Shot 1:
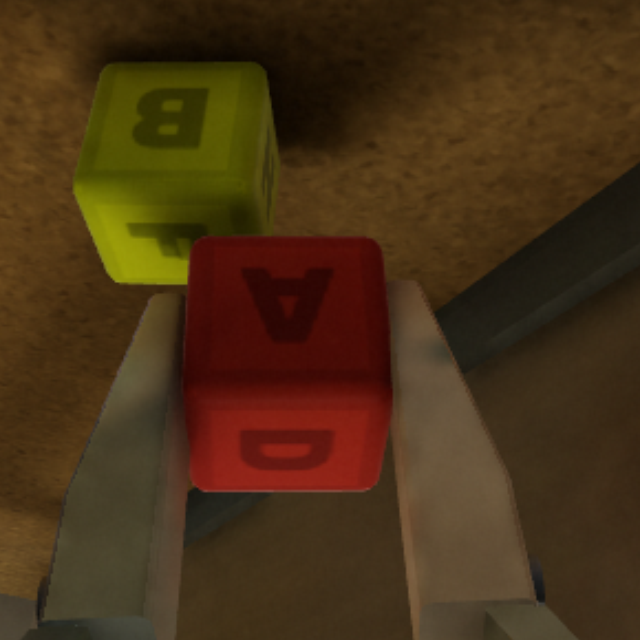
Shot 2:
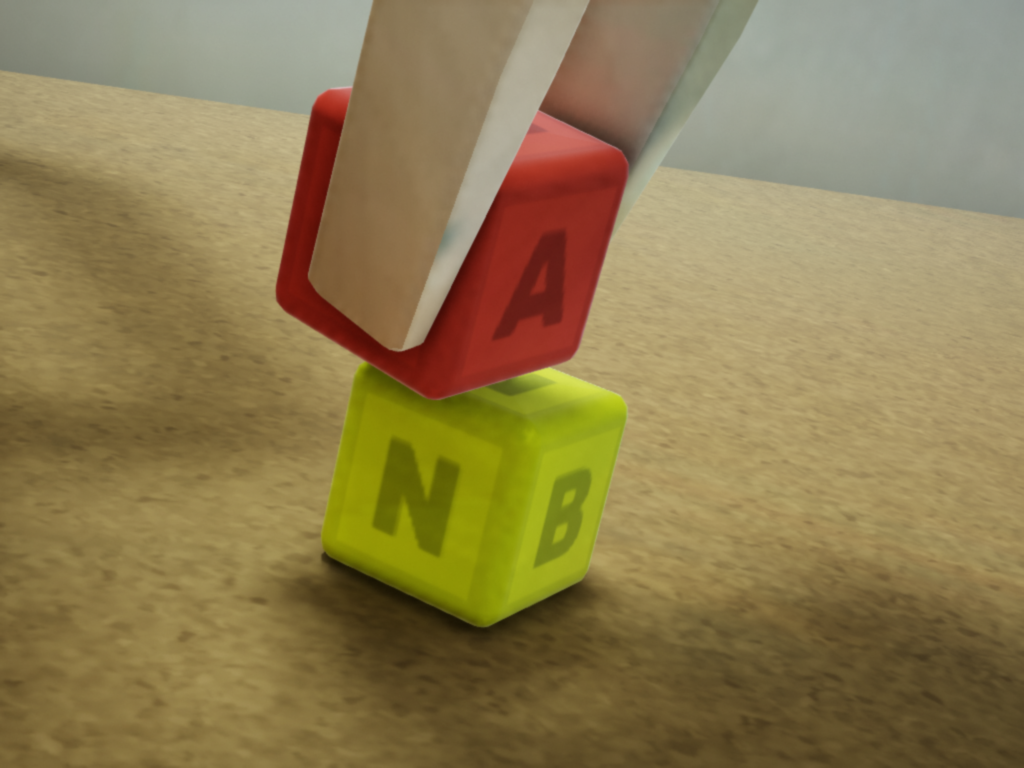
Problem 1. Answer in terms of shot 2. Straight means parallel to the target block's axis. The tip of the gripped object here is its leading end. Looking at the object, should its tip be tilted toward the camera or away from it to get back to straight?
toward
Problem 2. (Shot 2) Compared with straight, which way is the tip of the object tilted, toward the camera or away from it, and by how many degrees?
Away from the camera, 8°
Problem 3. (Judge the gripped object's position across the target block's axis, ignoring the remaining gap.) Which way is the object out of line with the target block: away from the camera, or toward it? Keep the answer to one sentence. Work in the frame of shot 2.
It is out of line toward the camera.
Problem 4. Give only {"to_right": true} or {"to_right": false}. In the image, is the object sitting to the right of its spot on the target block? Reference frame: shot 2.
{"to_right": false}
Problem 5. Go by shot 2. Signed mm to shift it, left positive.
-12 mm
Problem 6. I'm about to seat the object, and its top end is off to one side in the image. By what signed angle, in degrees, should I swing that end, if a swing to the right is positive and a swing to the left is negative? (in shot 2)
-2°
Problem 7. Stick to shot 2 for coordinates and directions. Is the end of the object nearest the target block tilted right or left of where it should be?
left
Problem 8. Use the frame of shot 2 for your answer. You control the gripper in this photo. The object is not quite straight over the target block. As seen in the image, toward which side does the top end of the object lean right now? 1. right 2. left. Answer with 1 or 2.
1
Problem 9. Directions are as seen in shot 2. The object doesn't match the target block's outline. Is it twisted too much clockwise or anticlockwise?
clockwise
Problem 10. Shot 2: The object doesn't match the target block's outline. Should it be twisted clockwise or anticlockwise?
anticlockwise
